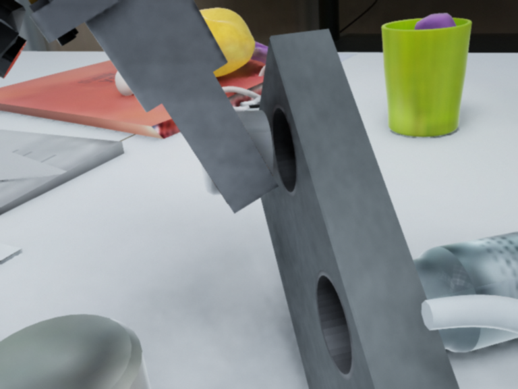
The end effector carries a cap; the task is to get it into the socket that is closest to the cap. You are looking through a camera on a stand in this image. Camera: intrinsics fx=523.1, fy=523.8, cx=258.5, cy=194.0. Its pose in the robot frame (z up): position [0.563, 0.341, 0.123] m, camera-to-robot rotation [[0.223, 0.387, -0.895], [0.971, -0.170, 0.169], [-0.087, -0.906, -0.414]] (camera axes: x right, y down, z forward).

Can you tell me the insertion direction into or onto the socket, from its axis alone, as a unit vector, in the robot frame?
[0.00, 1.00, 0.00]

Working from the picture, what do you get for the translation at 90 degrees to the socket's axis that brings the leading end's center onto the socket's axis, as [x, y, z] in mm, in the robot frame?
[3.2, 0.0, 0.2]

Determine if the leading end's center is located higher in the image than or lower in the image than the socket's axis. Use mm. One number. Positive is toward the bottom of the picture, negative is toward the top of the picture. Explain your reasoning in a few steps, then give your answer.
Leading end at (262, 151), socket at (283, 150)
Gap along the axis ≈ 6.2 mm
Pushed straight in, it lands at (281, 148)
Its miss has a component of 2.9 px toward the top of the picture
Scale that way ≈ 3.13 px/mm
Offset = 2.9 / 3.13 = 0.9 mm
=> -0.9

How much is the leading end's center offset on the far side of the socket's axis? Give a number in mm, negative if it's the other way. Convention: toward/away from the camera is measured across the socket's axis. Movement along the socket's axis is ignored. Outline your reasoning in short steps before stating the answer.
Leading end at (262, 151), socket at (283, 150)
Gap along the axis ≈ 6.2 mm
Pushed straight in, it lands at (281, 148)
Its miss has a component of 2.2 px further from the camera
Scale that way ≈ 0.71 px/mm
Offset = 2.2 / 0.71 = 3.1 mm
=> +3.1

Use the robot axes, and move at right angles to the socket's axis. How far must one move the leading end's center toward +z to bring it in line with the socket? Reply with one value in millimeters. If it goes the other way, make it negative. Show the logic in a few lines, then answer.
Move toward the bottom of the picture ≈ 0.9 mm, along [0.35, 0.00, -0.94]
Move further from the camera ≈ -3.1 mm, along [-0.94, 0.00, -0.35]
z: 0.9 × -0.94 + -3.1 × -0.35 = 0.2 mm
=> +0.2

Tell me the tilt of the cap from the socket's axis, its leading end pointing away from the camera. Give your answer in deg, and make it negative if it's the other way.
+3

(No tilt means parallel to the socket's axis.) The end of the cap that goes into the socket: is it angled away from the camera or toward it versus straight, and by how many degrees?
Away from the camera, 3°

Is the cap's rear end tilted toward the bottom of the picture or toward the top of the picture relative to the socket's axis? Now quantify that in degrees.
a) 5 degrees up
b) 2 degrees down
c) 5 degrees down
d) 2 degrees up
a

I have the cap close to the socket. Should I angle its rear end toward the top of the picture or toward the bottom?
Bottom
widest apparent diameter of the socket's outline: 85 px
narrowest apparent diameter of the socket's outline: 19 px
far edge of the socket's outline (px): (274, 151)
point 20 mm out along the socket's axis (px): (221, 160)
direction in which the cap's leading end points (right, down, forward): [0.97, -0.08, 0.22]
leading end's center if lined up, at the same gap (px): (265, 153)
